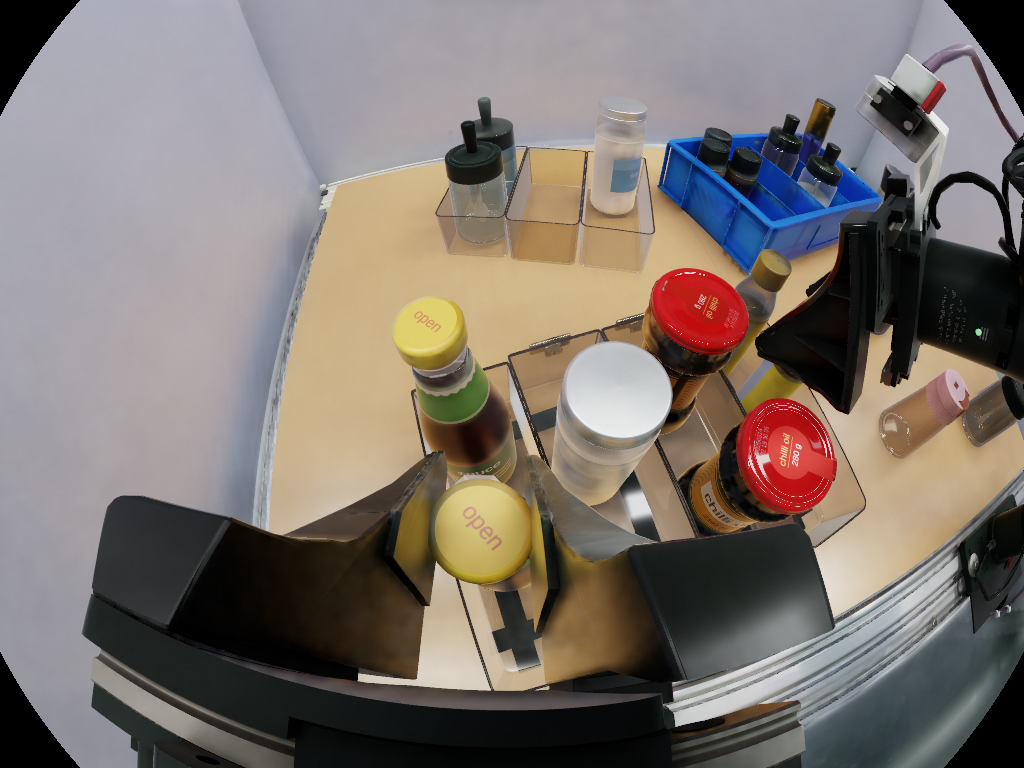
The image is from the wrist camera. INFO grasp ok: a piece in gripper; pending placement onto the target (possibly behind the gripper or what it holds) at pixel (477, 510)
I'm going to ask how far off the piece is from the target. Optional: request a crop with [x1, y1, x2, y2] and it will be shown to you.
[350, 400, 590, 640]
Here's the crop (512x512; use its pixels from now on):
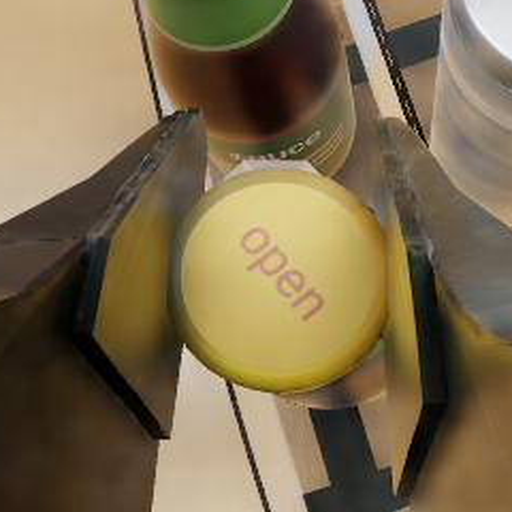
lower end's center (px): (281, 288)
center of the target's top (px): (272, 235)
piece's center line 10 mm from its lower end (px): (278, 278)
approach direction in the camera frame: [0.06, 0.48, 0.87]
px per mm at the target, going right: 6.3
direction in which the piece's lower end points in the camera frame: [-0.03, 0.49, 0.87]
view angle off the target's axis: 14°
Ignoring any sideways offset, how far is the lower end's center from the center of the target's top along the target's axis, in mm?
Can't tell exactly when looking along the axis: roughly 0 to 12 mm. A look from the side would help.
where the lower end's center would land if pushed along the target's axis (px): (283, 289)
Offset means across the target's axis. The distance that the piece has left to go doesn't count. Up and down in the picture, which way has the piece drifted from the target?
Down
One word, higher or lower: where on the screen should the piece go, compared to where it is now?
higher
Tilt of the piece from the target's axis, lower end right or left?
left
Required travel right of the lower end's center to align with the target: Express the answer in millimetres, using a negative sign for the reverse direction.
-1.9
